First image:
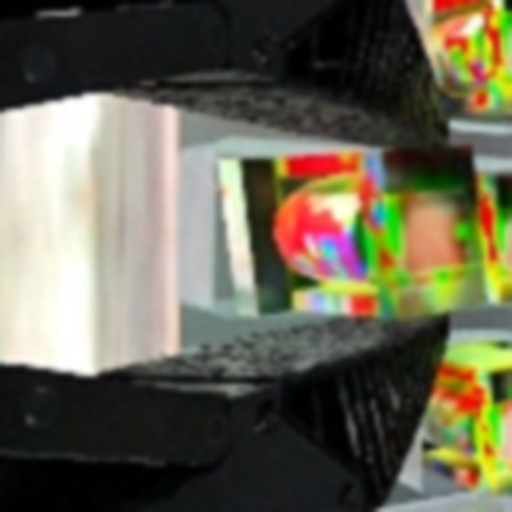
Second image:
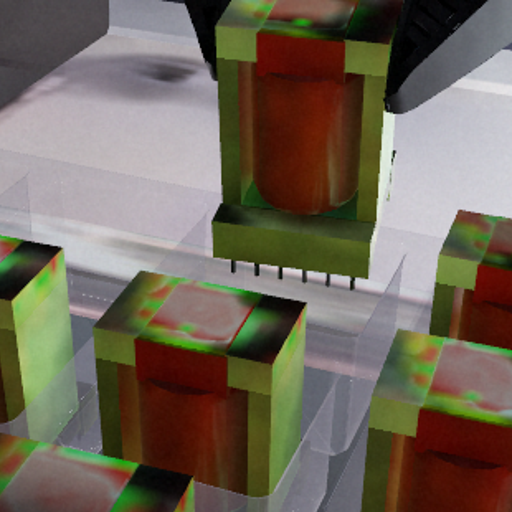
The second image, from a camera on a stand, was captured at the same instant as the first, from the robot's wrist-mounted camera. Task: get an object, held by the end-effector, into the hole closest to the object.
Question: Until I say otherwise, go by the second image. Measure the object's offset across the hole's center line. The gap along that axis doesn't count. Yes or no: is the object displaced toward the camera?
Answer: No
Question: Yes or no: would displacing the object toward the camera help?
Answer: Yes
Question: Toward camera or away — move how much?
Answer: 4 mm toward the camera.
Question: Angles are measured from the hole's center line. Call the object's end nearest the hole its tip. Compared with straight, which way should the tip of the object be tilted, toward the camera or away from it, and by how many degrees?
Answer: Toward the camera, 6°
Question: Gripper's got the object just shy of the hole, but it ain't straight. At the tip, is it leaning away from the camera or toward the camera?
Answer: Away
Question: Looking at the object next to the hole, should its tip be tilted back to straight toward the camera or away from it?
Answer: Its tip should be tilted back toward the camera.
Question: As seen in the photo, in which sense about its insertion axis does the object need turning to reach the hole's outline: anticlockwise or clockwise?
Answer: clockwise
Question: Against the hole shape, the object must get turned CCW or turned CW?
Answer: CW
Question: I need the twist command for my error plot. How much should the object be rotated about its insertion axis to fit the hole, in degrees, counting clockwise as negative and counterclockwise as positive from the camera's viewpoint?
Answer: -8°
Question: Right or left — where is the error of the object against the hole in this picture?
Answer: Right
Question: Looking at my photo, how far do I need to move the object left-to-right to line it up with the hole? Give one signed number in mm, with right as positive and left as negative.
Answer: -2 mm
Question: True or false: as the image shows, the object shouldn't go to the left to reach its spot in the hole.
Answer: False
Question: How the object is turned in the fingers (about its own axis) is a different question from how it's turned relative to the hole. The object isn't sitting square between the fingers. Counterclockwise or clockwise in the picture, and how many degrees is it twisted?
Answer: Counterclockwise, 7°
